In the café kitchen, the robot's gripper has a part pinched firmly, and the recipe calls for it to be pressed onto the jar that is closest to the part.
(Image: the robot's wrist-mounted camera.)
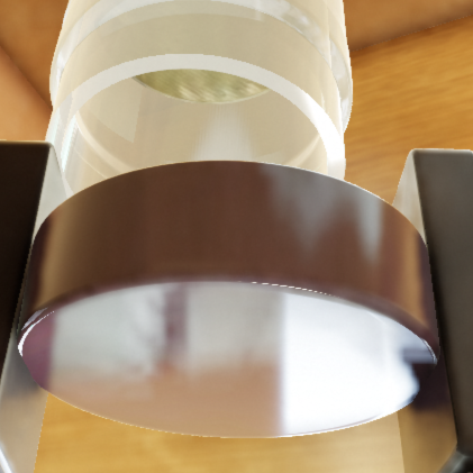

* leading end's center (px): (226, 276)
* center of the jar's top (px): (193, 174)
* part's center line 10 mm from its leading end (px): (224, 359)
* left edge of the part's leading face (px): (35, 267)
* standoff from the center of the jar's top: 16.3 mm
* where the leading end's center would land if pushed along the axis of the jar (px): (230, 171)
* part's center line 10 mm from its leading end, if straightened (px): (224, 355)
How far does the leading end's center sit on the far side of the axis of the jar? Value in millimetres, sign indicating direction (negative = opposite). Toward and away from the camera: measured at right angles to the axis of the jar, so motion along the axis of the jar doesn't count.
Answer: -1.0
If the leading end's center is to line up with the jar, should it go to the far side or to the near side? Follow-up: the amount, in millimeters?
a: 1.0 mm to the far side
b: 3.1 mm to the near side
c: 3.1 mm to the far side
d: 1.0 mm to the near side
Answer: a
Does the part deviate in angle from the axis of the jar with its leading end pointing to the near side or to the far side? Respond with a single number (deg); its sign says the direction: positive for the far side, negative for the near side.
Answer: -5
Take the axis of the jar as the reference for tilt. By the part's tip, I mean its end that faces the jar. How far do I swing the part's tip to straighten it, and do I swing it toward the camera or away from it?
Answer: 5°, away from the camera
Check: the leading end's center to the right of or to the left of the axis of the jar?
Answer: right
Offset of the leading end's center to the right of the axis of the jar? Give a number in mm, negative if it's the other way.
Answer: +4.7
